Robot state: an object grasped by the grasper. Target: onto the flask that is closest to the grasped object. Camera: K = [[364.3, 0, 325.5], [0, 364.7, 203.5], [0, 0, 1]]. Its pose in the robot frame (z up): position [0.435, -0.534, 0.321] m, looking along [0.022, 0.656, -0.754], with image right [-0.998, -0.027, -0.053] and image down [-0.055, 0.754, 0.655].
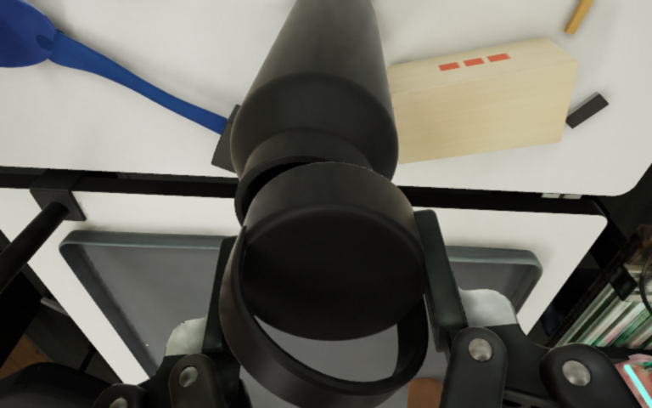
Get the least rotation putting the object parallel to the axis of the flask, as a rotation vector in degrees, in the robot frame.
[-4, 1, 0]
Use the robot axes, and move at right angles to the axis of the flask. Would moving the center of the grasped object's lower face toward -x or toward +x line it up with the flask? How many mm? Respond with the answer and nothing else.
+x, 10 mm
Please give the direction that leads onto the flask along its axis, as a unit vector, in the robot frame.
[0.00, 0.00, -1.00]
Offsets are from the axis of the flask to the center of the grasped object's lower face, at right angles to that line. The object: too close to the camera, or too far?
Too far
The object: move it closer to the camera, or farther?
Closer
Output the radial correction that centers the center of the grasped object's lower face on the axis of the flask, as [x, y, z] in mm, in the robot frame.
[9.7, -2.5, 0.0]
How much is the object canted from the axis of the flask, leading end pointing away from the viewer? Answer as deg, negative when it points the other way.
4
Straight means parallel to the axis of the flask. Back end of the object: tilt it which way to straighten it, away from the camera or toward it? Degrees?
Away from the camera, 4°
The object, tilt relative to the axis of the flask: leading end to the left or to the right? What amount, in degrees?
left, 1°
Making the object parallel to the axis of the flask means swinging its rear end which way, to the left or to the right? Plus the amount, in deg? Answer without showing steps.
left, 1°
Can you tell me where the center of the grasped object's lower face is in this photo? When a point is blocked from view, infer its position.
(330, 235)
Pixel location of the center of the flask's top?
(305, 215)
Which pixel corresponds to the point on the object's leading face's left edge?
(245, 227)
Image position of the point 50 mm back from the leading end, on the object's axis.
(326, 371)
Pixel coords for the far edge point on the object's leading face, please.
(323, 290)
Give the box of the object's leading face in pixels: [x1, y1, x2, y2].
[245, 161, 416, 290]
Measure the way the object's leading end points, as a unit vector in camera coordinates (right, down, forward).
[0.03, -0.60, 0.80]
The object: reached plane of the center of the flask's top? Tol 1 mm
no
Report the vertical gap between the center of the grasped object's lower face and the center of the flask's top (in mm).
7 mm
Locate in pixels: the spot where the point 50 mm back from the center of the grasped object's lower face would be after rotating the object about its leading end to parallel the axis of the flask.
(322, 378)
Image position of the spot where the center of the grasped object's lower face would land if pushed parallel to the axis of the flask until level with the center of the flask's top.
(331, 221)
